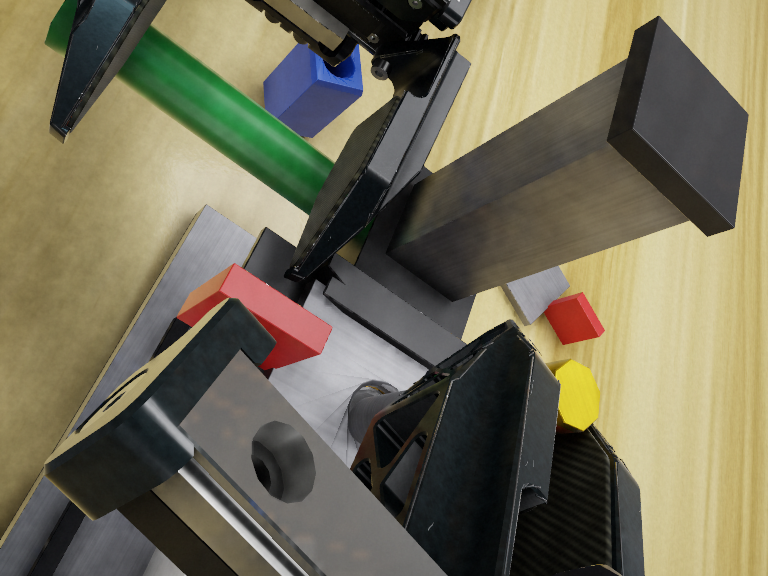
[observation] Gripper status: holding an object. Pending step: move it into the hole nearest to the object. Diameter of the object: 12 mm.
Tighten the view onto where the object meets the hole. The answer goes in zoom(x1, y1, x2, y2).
zoom(290, 360, 450, 520)
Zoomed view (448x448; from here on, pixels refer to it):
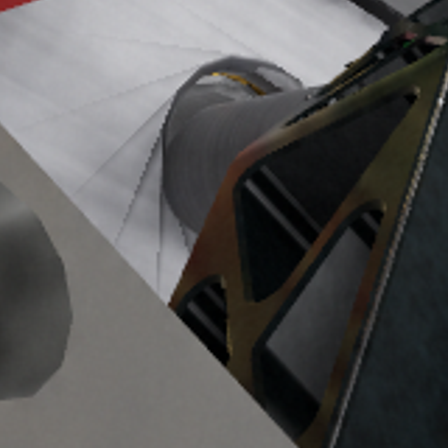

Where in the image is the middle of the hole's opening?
(246, 153)

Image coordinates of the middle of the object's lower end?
(209, 176)

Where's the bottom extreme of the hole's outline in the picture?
(260, 247)

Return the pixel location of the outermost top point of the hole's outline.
(232, 60)

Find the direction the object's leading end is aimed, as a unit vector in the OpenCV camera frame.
[-0.56, 0.23, 0.79]

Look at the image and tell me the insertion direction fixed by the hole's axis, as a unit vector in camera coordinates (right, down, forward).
[-0.56, 0.23, 0.80]

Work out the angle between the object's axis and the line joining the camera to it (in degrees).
33

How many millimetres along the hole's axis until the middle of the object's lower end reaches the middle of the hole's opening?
1 mm

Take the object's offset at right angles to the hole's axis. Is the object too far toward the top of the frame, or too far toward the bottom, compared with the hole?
Too far toward the bottom

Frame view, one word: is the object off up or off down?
down

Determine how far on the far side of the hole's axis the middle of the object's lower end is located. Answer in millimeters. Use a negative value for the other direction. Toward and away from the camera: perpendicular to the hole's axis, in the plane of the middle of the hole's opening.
-5

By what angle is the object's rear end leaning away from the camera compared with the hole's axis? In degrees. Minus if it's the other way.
0
